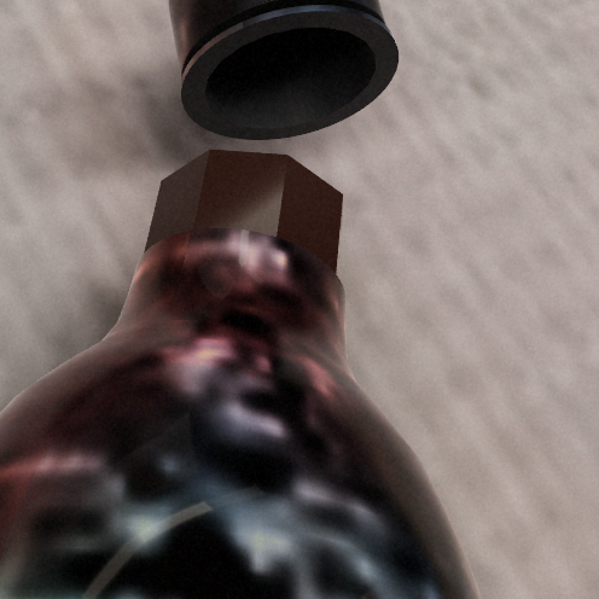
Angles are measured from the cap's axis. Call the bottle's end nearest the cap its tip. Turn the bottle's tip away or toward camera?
toward

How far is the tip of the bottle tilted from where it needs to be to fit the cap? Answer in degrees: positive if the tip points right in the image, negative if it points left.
+16°

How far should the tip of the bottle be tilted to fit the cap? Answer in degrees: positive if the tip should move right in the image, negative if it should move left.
-16°

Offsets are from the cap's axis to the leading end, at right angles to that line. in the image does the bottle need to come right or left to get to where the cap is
right
